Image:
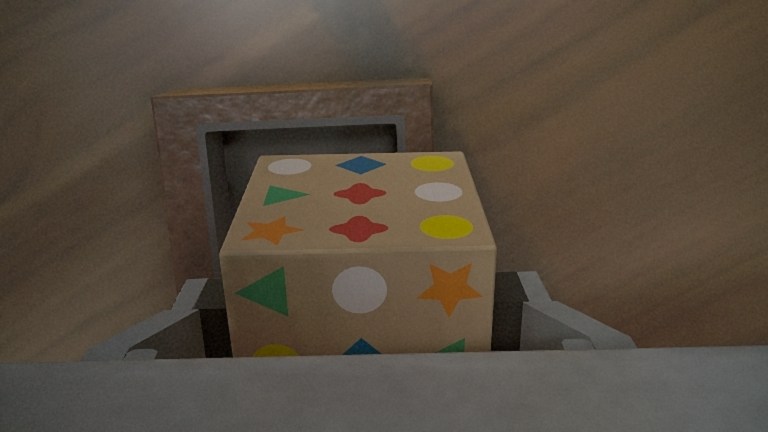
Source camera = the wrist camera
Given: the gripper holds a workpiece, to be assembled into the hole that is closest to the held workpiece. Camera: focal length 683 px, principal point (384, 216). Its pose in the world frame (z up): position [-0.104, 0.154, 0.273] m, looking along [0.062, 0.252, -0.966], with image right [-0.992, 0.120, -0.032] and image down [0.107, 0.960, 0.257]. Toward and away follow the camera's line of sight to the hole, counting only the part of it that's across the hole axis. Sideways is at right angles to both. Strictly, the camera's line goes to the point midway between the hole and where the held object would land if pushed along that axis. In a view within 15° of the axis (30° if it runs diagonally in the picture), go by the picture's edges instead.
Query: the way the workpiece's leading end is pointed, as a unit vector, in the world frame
[0.03, -0.19, -0.98]

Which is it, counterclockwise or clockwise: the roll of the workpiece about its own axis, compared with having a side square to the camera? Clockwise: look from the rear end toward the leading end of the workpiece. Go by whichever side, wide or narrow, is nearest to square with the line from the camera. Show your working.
Across its leading end, its midline runs from (268, 245) to (460, 240)
Square to the camera, that would run from (267, 241) to (459, 244)
So it's rolled about 2° counterclockwise
So: counterclockwise

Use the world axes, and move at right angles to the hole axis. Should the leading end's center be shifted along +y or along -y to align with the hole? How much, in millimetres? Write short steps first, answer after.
Move right ≈ -17.8 mm, along [-0.89, 0.46, 0.00]
Move to the far side ≈ 3.9 mm, along [0.46, 0.89, 0.00]
y: -17.8 × 0.46 + 3.9 × 0.89 = -4.7 mm
So: -y, 4.7 mm

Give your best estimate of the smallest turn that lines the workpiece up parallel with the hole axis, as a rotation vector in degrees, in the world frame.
[11, 2, 0]

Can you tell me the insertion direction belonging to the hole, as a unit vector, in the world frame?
[0.00, 0.00, -1.00]

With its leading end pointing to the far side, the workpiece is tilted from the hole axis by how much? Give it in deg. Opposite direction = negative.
-9

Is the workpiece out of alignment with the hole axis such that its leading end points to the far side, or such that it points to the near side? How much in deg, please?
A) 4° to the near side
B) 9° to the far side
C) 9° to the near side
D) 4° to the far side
C

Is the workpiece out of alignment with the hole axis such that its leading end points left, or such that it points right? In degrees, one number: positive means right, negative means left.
-6

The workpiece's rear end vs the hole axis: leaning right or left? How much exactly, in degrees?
right, 6°

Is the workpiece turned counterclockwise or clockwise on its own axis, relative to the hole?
clockwise

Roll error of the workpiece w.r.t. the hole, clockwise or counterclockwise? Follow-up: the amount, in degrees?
clockwise, 2°

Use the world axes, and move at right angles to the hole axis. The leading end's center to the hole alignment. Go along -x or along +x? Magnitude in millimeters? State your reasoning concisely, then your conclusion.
Move right ≈ -17.8 mm, along [-0.89, 0.46, 0.00]
Move to the far side ≈ 3.9 mm, along [0.46, 0.89, 0.00]
x: -17.8 × -0.89 + 3.9 × 0.46 = 17.6 mm
So: +x, 17.6 mm

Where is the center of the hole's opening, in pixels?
(307, 220)

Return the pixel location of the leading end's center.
(364, 243)

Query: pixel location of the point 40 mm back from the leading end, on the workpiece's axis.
(362, 324)

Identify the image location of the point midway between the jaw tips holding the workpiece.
(363, 298)

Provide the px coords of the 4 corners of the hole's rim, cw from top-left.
(204, 131), (396, 123), (404, 304), (225, 310)

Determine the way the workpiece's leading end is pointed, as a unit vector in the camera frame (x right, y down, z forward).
[-0.02, -0.43, 0.90]

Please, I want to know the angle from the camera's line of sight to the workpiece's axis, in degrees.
28°

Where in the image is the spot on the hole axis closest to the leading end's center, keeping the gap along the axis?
(300, 233)

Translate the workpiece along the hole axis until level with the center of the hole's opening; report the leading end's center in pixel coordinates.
(367, 229)
